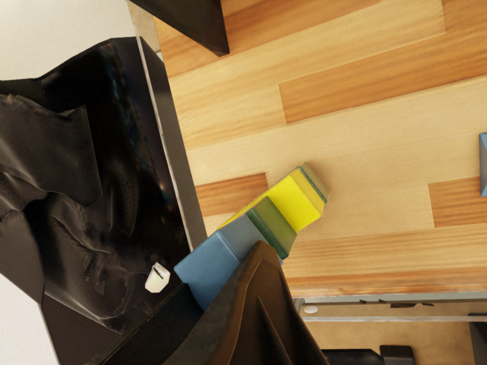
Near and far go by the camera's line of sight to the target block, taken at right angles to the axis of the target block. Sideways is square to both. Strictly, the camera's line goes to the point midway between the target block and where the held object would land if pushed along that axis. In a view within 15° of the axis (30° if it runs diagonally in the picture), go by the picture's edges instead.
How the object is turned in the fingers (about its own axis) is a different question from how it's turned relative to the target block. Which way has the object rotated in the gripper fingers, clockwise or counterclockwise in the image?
Counterclockwise
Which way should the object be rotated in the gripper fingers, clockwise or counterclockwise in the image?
Clockwise
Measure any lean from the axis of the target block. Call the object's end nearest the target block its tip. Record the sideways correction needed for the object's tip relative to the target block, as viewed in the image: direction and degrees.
Left, 5°
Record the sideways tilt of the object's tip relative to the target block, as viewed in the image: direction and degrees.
Right, 5°
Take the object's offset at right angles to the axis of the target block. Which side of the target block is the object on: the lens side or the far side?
the far side
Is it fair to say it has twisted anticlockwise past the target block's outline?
Yes
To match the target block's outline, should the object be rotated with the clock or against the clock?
with
